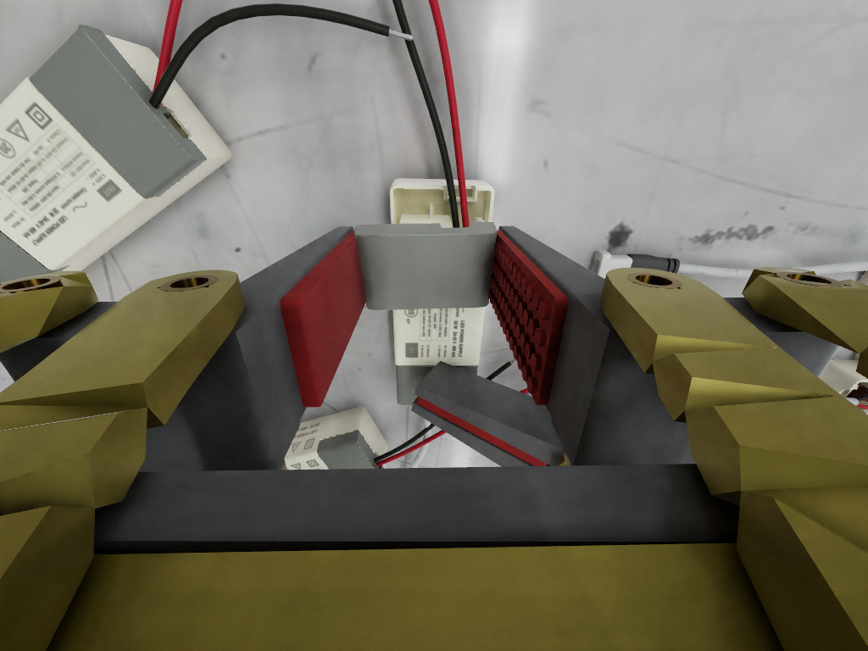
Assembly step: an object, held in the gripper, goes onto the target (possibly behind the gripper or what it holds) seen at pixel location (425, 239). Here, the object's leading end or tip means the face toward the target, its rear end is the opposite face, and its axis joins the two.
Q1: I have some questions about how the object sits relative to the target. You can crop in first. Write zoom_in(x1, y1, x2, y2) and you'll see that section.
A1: zoom_in(350, 150, 540, 340)
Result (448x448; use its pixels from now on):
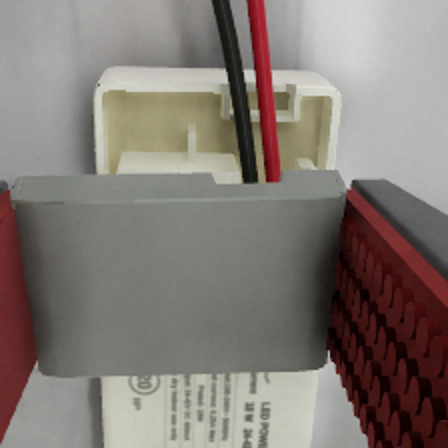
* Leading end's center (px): (179,243)
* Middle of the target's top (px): (178,210)
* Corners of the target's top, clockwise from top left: (115,169), (242,171), (237,249), (117,247)
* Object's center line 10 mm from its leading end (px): (180,276)
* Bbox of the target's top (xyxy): [115, 169, 242, 249]
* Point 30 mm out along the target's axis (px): (180,275)
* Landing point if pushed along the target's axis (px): (178,207)
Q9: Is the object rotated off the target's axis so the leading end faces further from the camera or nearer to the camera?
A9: Nearer
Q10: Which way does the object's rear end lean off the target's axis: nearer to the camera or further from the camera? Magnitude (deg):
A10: 8° further
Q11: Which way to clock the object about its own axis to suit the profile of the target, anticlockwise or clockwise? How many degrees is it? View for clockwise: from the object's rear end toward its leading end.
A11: 2° clockwise
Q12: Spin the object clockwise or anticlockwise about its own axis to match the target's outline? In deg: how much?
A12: 2° clockwise
